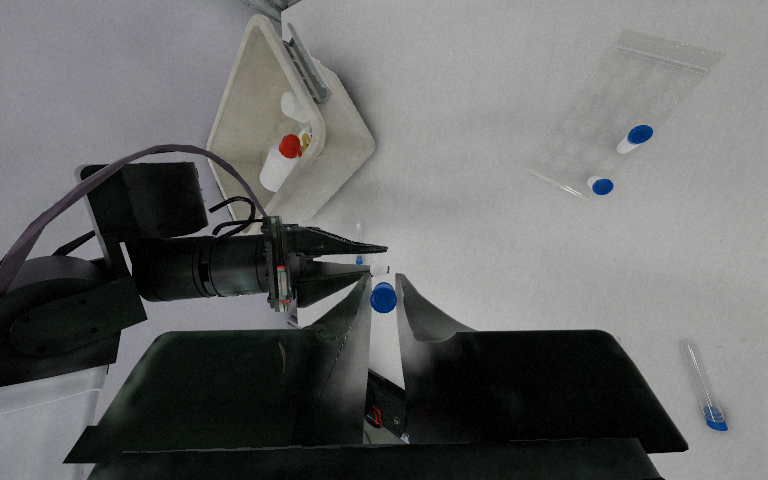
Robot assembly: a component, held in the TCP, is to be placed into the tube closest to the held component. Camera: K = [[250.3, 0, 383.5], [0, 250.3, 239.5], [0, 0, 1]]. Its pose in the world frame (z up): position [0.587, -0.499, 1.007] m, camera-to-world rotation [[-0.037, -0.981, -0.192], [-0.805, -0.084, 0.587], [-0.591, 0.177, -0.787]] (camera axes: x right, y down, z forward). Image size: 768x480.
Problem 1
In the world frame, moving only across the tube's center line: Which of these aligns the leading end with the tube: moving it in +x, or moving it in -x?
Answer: +x
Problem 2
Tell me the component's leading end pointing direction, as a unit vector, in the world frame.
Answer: [-0.13, 0.58, -0.80]
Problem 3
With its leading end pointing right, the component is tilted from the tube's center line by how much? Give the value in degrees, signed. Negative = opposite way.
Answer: 0
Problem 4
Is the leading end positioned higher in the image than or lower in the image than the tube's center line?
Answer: lower
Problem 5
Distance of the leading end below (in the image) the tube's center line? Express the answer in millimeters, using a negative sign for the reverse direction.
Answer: 6
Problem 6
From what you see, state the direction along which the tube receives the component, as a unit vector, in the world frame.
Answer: [-0.13, 0.58, -0.81]
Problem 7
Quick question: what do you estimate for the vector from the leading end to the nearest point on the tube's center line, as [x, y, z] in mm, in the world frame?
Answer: [5.9, 3.6, 1.6]
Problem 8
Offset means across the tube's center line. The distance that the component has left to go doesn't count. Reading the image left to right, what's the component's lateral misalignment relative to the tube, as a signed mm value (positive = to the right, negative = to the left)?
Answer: +4 mm
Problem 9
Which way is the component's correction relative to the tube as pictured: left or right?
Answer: Left
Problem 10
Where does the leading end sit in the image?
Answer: [383, 291]
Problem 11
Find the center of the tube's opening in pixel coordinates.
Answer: [378, 269]
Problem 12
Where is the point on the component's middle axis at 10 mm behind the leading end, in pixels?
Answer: [383, 296]
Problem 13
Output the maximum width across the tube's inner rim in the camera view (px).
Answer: 17
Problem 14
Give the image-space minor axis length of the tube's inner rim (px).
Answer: 16
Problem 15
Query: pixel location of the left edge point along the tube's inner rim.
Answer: [370, 269]
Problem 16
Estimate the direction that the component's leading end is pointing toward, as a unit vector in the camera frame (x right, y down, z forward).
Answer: [0.01, -0.07, 1.00]
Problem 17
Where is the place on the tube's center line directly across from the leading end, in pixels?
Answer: [376, 280]
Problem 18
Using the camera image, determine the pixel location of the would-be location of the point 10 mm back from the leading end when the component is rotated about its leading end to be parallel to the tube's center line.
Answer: [383, 296]
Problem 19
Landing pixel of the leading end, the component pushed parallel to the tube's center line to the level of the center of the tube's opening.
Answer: [384, 278]
